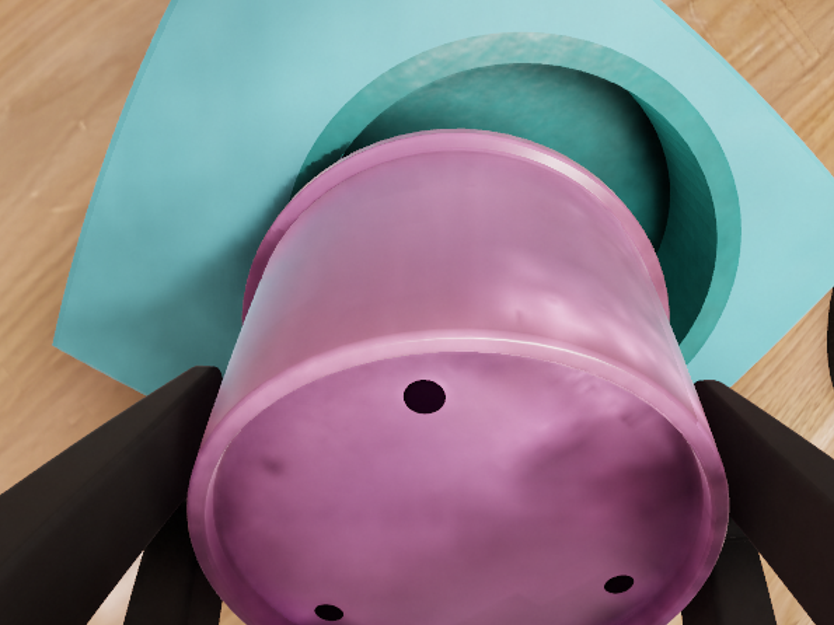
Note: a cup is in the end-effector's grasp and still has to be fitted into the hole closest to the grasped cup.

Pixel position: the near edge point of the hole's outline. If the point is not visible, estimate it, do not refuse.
(499, 64)
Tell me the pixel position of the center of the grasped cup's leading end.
(455, 341)
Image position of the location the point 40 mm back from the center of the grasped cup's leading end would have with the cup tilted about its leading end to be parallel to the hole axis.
(464, 585)
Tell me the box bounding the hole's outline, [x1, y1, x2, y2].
[310, 64, 716, 427]
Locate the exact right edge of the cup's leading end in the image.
(663, 317)
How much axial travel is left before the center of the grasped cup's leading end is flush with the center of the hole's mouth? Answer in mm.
12 mm
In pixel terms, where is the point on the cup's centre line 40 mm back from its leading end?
(459, 567)
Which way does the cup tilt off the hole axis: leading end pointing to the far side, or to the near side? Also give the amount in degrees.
far side, 4°
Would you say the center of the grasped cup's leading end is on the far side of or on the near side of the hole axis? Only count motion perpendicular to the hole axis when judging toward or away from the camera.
far side
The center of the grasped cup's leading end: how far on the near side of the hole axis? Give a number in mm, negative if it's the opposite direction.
-3
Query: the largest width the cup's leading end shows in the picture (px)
414 px
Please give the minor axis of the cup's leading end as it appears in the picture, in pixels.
364 px
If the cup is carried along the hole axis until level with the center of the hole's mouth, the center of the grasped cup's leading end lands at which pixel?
(454, 296)
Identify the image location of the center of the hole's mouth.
(520, 273)
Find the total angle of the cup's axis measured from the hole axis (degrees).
4°
